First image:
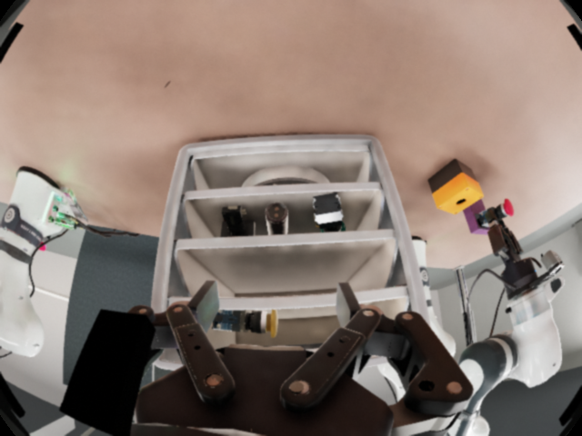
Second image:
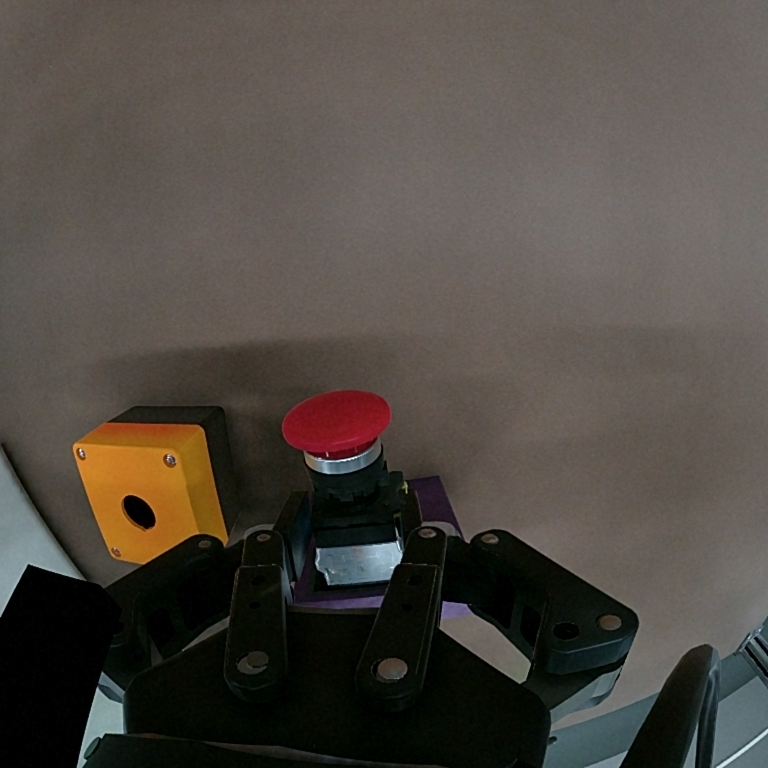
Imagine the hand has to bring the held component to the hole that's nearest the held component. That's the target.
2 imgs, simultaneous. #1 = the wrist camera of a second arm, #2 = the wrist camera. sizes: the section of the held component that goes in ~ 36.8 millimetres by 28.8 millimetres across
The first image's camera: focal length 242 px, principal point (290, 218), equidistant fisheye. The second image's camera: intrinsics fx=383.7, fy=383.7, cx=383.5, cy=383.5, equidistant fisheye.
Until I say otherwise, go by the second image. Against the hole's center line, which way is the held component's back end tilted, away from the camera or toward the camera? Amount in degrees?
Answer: toward, 6°
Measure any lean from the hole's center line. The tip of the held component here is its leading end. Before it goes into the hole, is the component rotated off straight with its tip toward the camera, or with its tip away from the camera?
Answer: It's rotated with its tip away from the camera.
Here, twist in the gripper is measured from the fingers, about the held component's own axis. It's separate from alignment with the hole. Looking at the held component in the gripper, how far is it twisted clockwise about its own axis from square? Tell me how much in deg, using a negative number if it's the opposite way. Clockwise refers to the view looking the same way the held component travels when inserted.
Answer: -2
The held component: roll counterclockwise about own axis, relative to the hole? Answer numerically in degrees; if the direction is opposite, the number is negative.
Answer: -1
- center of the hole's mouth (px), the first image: (481, 220)
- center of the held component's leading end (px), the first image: (482, 220)
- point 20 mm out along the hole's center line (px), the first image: (487, 216)
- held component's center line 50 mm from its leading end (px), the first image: (500, 212)
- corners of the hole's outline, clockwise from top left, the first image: (474, 214), (482, 215), (486, 227), (479, 226)
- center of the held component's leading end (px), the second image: (365, 562)
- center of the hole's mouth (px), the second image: (356, 565)
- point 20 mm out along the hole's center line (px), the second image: (349, 532)
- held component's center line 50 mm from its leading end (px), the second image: (347, 475)
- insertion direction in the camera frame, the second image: [0.12, 0.96, 0.27]
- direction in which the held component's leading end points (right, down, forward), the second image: [0.11, 0.92, 0.37]
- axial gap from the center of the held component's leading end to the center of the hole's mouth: 2 mm
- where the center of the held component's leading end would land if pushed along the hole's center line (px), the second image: (365, 564)
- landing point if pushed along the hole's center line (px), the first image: (482, 221)
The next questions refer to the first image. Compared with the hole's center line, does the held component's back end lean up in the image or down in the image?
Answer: down
